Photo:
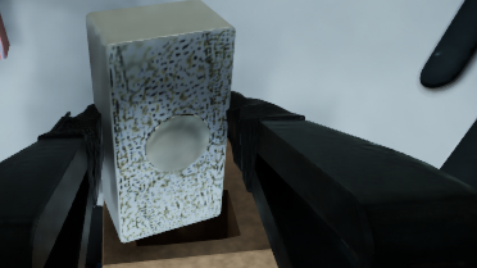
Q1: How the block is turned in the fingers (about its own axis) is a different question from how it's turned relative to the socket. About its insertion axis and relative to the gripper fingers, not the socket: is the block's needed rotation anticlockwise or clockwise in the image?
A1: clockwise

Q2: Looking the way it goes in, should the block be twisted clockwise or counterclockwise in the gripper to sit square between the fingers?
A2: It should be twisted clockwise in the gripper.

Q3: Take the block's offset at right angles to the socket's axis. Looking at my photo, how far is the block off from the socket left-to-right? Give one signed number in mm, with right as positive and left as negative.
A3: -7.2 mm

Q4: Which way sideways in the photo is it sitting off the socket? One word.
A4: left

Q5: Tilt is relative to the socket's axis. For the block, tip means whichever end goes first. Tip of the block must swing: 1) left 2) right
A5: 2

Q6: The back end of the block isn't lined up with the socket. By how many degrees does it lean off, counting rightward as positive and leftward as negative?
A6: +3.6°

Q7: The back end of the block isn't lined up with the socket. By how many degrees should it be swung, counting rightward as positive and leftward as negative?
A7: -3.6°

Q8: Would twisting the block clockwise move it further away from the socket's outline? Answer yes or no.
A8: No

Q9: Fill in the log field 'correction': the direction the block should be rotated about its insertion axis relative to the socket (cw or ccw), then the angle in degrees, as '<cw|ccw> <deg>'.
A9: cw 16.2

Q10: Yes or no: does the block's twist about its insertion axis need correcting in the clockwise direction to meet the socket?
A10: Yes
